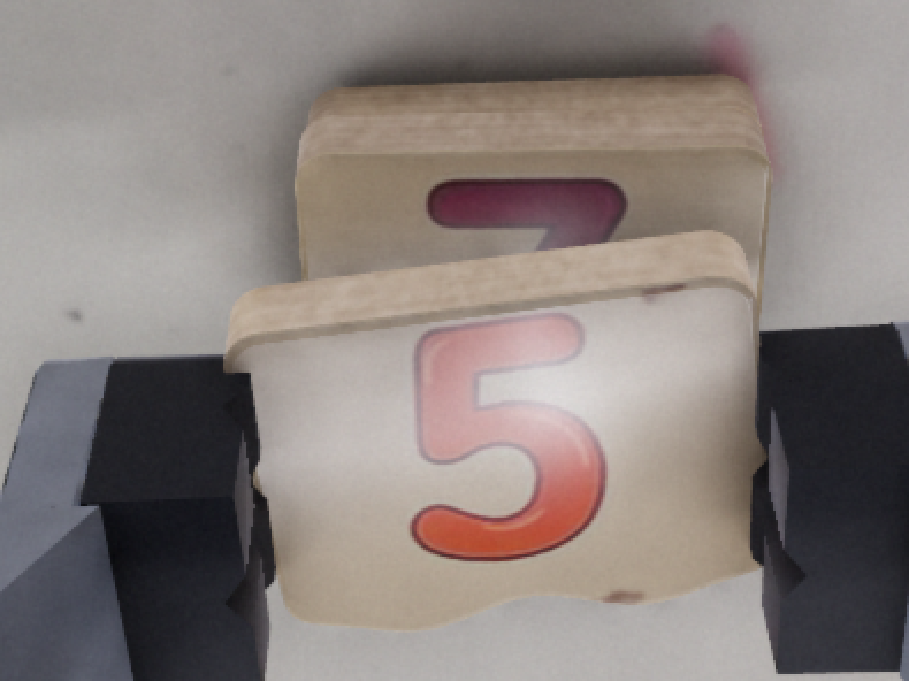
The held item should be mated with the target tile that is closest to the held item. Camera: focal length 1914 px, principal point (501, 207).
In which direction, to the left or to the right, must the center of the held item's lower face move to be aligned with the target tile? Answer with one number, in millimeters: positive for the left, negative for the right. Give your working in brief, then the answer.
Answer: Leading end at (507, 418), target tile at (533, 306)
Gap along the axis ≈ 13.4 mm
Pushed straight on, it lands at (502, 308)
Its miss has a component of 31.3 px to the left
Scale that way ≈ 12.92 px/mm
Offset = 31.3 / 12.92 = 2.4 mm
Final answer: -2.4
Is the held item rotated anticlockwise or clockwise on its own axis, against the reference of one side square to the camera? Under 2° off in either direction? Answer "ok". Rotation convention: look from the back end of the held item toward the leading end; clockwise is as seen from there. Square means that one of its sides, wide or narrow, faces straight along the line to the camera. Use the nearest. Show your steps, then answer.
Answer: Across its leading end, its midline runs from (263, 448) to (755, 388)
Square to the camera, that would run from (259, 432) to (755, 404)
So it's rolled about 5° anticlockwise
Final answer: anticlockwise
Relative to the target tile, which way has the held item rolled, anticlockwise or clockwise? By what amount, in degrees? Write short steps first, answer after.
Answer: Across its leading end, its midline runs from (263, 448) to (755, 388)
Matched to the target tile, that would run from (258, 424) to (754, 412)
So it's rolled about 7° anticlockwise
Final answer: anticlockwise, 7°
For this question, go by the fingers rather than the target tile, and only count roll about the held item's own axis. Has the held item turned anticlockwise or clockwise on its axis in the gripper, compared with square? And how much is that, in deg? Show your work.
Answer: Across its leading end, its midline runs from (263, 448) to (755, 388)
Square in the fingers, that would run from (259, 430) to (755, 406)
So it's rolled about 6° anticlockwise
Final answer: anticlockwise, 6°
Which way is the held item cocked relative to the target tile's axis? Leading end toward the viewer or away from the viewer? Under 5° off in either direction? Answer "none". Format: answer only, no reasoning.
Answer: none
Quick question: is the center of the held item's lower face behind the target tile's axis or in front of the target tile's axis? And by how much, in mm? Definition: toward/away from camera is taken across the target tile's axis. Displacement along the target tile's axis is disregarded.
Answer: 0.0 mm
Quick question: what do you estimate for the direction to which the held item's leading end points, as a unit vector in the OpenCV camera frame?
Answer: [-0.03, -0.54, 0.84]
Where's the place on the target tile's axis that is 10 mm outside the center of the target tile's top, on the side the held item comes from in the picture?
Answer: (539, 386)
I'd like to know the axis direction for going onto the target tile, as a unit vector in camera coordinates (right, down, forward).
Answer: [-0.03, -0.55, 0.84]
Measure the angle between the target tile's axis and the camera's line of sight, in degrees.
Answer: 36°
